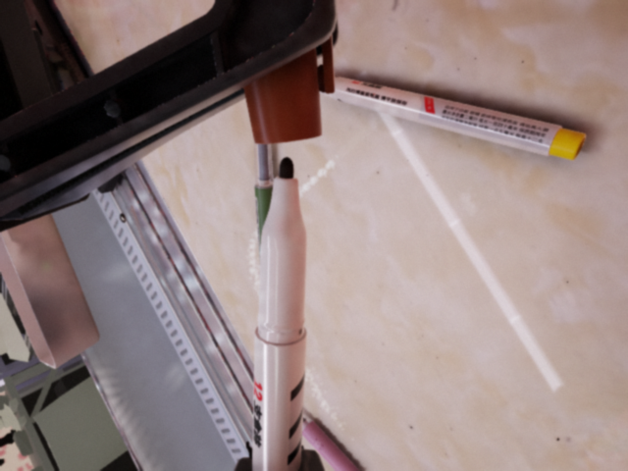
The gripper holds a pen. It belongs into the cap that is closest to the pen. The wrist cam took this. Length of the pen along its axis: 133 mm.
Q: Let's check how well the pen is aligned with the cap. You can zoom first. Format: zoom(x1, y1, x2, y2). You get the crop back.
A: zoom(170, 70, 380, 280)
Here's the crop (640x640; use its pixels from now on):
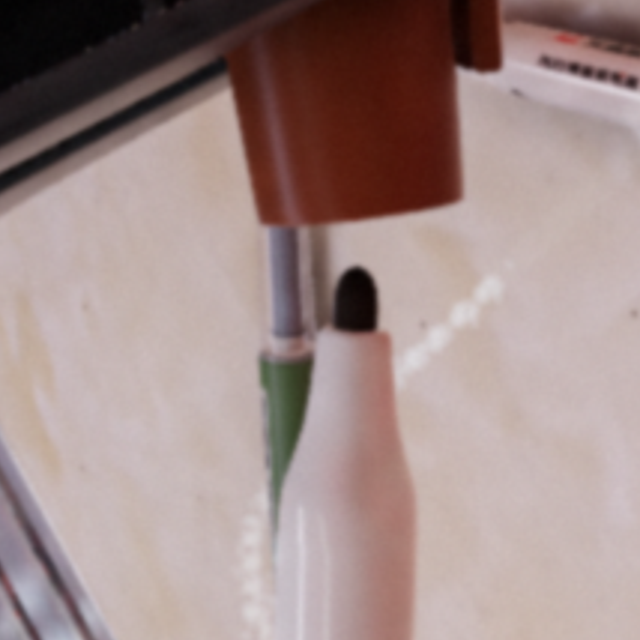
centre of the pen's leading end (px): [357, 266]
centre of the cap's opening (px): [362, 213]
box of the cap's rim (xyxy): [272, 200, 452, 226]
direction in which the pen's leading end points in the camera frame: [0.05, -0.95, -0.30]
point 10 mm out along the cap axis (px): [387, 400]
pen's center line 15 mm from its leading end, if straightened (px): [392, 524]
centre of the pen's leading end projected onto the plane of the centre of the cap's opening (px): [349, 211]
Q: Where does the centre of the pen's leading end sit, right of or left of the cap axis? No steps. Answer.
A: left
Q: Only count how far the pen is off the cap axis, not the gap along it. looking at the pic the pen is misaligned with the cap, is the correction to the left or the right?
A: to the right
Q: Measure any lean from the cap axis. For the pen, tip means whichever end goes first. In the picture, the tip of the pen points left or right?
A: right
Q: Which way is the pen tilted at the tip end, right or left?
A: Right
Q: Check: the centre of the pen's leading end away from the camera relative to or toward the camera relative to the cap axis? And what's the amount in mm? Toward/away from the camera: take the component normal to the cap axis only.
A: Can't tell exactly from this view: somewhere between 3.0 mm toward and 7.0 mm away. A closer look or another angle would help.
